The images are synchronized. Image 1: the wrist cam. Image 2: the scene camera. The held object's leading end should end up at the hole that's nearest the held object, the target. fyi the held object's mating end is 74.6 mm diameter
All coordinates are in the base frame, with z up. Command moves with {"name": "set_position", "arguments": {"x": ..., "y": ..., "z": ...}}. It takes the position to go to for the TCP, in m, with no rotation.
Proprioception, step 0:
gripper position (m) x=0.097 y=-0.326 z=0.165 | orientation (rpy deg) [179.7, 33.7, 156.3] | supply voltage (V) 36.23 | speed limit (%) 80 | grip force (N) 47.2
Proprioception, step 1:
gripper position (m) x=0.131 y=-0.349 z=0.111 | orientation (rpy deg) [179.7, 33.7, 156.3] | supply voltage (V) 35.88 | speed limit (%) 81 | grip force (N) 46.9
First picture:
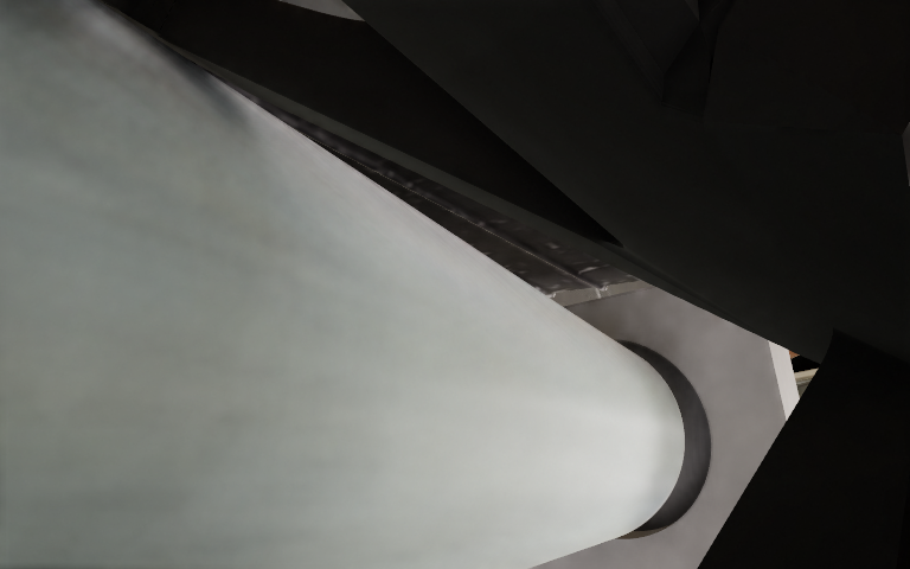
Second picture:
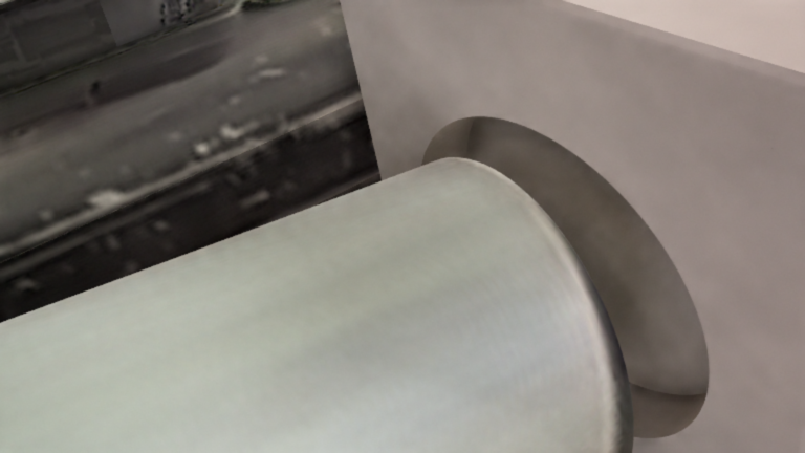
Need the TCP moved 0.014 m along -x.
{"name": "set_position", "arguments": {"x": 0.117, "y": -0.349, "z": 0.111}}
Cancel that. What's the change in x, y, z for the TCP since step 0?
x=0.034 y=-0.023 z=-0.054
